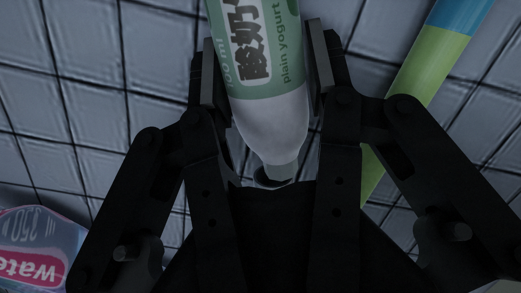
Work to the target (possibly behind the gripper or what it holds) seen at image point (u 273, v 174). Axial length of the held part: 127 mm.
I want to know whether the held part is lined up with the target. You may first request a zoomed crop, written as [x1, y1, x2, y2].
[210, 40, 380, 210]
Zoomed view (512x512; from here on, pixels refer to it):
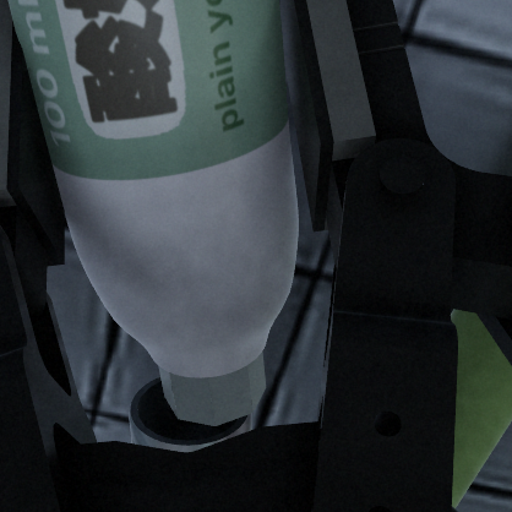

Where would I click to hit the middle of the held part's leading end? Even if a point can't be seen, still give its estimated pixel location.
(215, 392)

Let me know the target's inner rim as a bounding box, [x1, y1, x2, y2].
[137, 376, 242, 441]

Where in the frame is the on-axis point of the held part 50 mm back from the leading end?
(174, 152)

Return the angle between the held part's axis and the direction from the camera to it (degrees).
51°

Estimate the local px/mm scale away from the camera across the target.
3.0

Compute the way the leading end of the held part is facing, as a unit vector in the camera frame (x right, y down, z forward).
[0.18, 0.83, 0.54]

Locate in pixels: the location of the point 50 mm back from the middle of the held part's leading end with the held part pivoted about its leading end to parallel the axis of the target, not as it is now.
(202, 145)

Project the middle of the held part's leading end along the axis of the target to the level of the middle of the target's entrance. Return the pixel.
(216, 412)

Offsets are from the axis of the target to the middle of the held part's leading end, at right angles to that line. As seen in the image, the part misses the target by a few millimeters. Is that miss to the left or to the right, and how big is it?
To the right, 5.2 mm

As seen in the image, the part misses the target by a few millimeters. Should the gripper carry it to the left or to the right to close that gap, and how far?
To the left, 5.2 mm

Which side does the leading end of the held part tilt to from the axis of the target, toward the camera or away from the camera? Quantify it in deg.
away, 2°

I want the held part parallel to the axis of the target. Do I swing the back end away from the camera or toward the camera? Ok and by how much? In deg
away, 2°

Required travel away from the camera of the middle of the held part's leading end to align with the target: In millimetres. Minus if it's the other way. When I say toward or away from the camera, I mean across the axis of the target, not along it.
2.6

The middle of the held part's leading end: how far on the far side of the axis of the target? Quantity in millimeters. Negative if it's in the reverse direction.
-2.6
